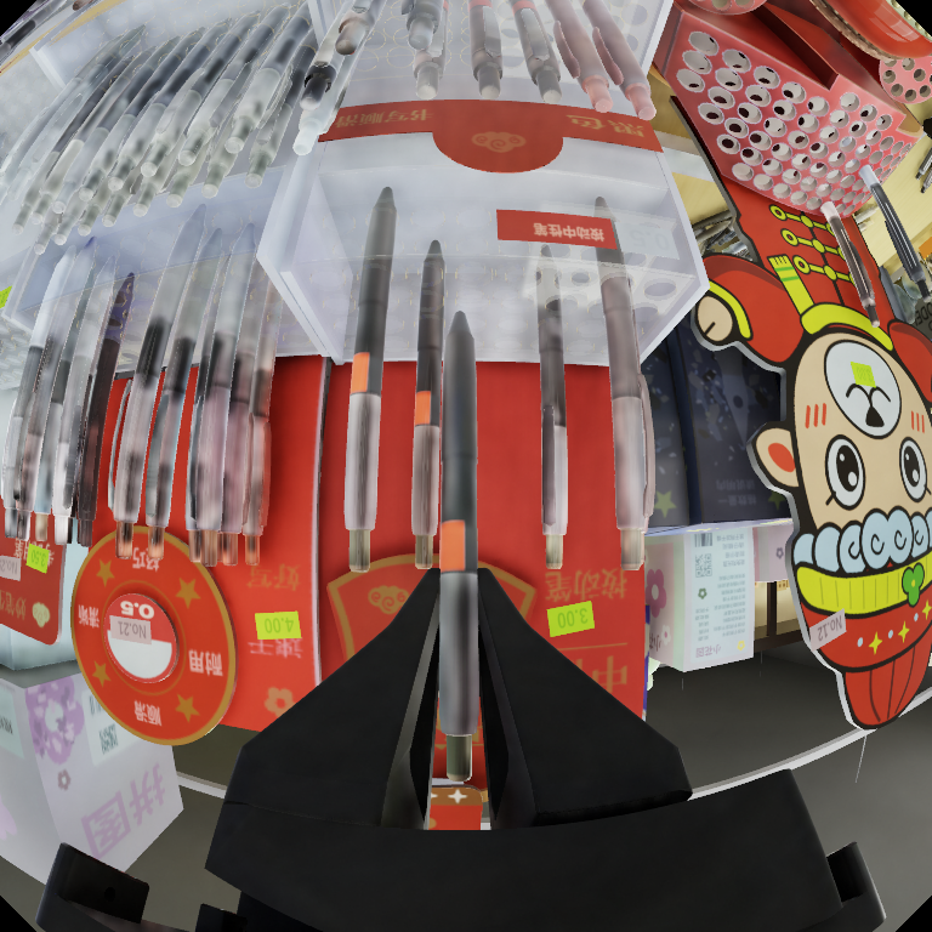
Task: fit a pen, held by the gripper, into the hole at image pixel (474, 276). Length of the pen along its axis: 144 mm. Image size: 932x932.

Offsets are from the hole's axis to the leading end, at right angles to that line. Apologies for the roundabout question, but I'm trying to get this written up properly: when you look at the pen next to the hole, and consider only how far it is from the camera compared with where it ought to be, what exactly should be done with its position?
Move it closer to the camera
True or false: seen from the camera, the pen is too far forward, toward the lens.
False
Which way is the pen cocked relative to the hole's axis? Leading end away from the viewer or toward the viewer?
away
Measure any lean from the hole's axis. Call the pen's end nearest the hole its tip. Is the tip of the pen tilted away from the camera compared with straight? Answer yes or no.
yes
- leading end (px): x=459, y=312
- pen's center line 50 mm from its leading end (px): x=459, y=437
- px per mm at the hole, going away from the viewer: 1.7
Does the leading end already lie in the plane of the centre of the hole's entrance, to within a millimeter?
no
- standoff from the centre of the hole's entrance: 9.3 mm
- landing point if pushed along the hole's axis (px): x=460, y=291
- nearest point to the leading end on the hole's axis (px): x=474, y=298
